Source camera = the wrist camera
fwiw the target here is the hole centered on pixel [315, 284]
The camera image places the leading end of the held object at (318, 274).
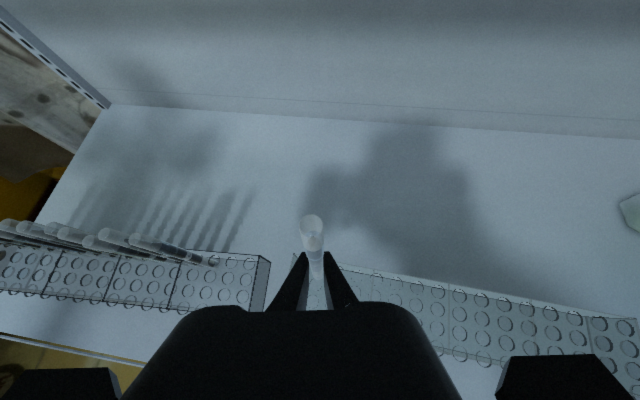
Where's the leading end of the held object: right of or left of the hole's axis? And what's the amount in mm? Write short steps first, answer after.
Leading end at (318, 274), hole at (315, 284)
Gap along the axis ≈ 28.2 mm
Pushed straight in, it lands at (321, 277)
Its miss has a component of 5.4 px right
Scale that way ≈ 1.03 px/mm
Offset = 5.4 / 1.03 = 5.2 mm
Answer: 5.2 mm right
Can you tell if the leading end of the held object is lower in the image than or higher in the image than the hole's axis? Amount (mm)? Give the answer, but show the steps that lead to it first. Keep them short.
Leading end at (318, 274), hole at (315, 284)
Gap along the axis ≈ 28.2 mm
Pushed straight in, it lands at (321, 277)
Its miss has a component of 6.7 px up in the image
Scale that way ≈ 1.08 px/mm
Offset = 6.7 / 1.08 = 6.2 mm
Answer: 6.2 mm higher
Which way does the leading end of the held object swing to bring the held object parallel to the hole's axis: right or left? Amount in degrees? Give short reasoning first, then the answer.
Leading end at (318, 274)
50 mm back along its center line: (316, 263)
If it were straight, that would be at (311, 266)
The difference has a component of 5.2 px right
At about 1.45 px/mm, that's 5.2 / 1.45 = 3.6 mm
Its back end leans asin(3.6 / 50) = 4° that way, so its leading end points left
Answer: 4 deg right
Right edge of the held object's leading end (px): (323, 274)
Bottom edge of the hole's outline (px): (315, 291)
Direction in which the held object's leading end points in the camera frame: [0.02, 0.42, 0.91]
